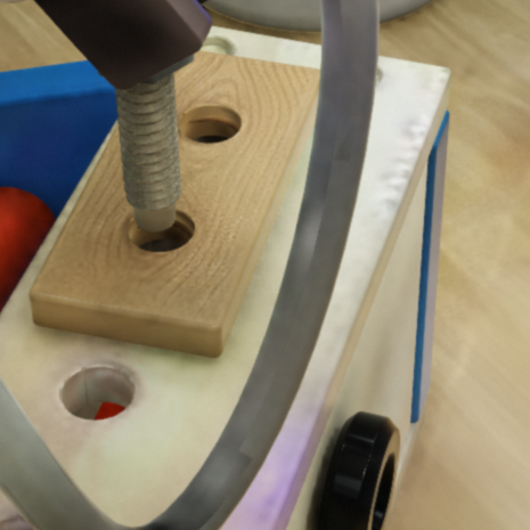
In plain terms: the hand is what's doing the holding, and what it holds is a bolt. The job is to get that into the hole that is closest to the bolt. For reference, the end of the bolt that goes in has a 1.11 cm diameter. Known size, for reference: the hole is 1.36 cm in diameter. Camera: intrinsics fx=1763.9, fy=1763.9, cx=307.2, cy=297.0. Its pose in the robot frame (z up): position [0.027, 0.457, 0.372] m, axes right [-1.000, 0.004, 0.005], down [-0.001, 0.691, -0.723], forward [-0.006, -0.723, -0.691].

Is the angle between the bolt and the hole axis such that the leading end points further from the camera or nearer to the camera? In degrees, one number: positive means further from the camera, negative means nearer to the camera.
1
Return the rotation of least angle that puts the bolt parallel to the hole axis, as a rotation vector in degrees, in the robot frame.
[1, 0, 0]
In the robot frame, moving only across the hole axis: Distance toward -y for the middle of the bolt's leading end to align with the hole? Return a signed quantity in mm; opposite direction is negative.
4
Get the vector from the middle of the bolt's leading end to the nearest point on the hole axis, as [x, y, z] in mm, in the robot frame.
[-0.5, -4.1, 0.0]
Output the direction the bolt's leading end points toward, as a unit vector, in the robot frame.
[0.00, -0.01, -1.00]
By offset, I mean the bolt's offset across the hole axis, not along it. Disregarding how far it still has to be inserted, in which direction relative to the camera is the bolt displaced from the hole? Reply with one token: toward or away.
toward
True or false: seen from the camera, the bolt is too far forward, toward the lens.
True
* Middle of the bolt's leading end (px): (155, 220)
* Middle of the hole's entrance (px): (160, 229)
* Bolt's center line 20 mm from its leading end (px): (149, 143)
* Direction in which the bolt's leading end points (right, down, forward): [0.00, 0.71, 0.70]
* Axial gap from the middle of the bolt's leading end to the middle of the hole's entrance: 6 mm
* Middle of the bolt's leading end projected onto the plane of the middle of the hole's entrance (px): (156, 242)
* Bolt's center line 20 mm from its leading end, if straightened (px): (149, 142)
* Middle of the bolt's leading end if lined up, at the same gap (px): (159, 206)
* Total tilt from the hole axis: 1 deg
